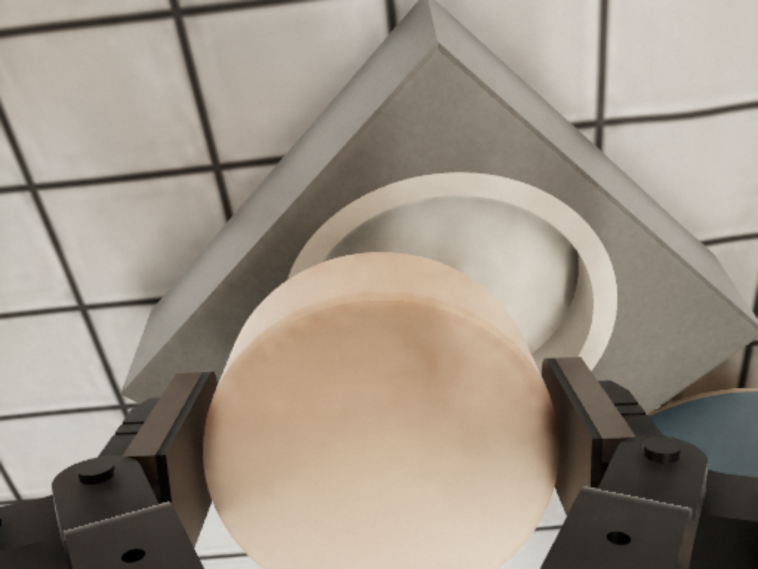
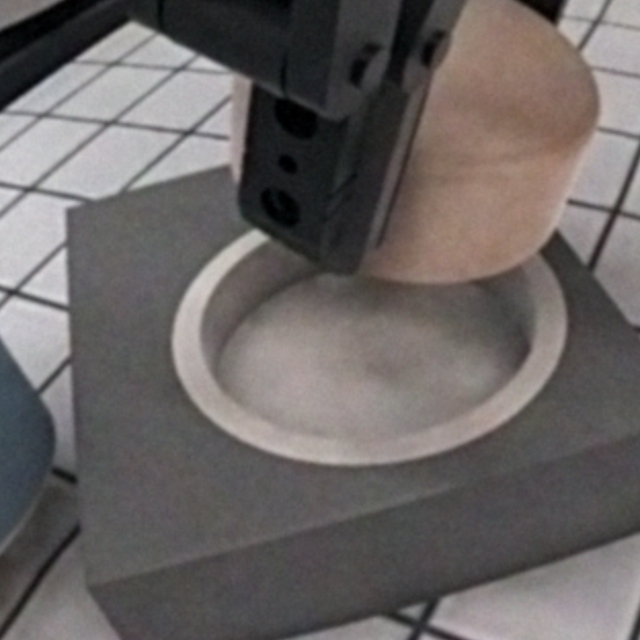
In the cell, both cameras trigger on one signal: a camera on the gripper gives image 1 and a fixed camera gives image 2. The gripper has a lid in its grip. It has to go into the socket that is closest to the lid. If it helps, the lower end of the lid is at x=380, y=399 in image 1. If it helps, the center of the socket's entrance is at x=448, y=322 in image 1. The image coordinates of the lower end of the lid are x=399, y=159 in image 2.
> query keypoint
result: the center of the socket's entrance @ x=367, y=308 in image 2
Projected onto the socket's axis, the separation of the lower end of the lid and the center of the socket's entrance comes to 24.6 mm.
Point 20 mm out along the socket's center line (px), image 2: x=357, y=224
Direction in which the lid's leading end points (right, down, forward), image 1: [-0.01, -0.33, 0.94]

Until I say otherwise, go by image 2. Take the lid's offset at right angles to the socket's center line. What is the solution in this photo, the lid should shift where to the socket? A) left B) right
A
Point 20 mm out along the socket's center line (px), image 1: x=457, y=380
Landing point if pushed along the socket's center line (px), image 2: x=406, y=261

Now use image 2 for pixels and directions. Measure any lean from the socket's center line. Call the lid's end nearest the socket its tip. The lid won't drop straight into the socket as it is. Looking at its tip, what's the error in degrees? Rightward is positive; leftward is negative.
-13°

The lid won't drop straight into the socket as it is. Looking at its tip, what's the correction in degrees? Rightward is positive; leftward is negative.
+13°

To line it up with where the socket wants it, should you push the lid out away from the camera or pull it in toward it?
Pull in

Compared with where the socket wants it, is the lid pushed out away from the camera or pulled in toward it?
Pushed out

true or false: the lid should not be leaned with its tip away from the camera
true

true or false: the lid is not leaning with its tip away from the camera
false
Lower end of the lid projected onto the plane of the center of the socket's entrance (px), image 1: x=378, y=325
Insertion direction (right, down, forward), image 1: [-0.01, -0.57, 0.82]

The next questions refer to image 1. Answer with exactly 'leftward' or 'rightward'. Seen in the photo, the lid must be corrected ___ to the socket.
rightward

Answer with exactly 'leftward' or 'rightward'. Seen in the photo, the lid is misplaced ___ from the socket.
leftward

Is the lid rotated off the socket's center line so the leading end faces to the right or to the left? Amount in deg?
Left, 1 degree

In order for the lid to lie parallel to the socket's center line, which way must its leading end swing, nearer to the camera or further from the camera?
Nearer

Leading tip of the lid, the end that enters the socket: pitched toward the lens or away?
Away
